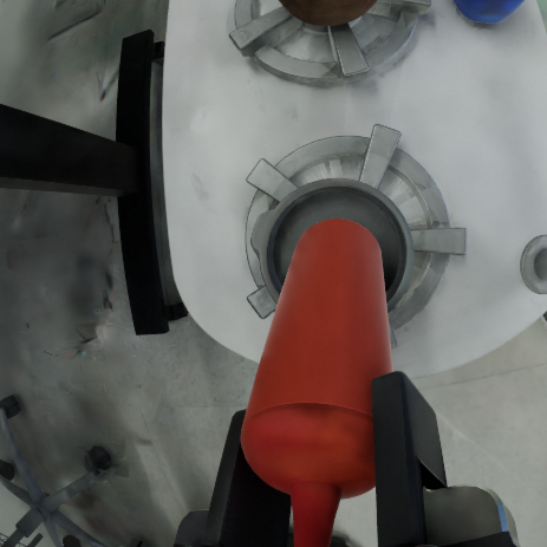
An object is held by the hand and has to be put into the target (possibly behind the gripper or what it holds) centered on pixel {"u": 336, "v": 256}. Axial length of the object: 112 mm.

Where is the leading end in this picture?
(338, 256)
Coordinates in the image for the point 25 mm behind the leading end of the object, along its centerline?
(334, 294)
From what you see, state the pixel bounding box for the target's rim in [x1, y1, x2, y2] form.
[268, 186, 405, 323]
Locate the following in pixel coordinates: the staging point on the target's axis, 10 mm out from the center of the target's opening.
(336, 258)
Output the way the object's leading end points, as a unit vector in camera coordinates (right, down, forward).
[0.00, -0.53, 0.85]
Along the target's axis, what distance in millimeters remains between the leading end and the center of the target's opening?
Unclear when looking along the axis: probably 4 to 20 mm. A side view would help.
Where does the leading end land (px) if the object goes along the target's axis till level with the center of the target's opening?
(338, 255)
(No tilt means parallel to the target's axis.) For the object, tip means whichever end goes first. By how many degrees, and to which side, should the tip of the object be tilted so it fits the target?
3° to the left
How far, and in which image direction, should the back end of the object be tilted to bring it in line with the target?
3° to the right
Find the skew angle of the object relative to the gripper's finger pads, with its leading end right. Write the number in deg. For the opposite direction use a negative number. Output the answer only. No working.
-1
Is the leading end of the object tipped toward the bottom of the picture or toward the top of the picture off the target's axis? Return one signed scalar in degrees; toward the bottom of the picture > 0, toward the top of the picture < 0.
-26
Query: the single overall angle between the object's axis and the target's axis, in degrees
26
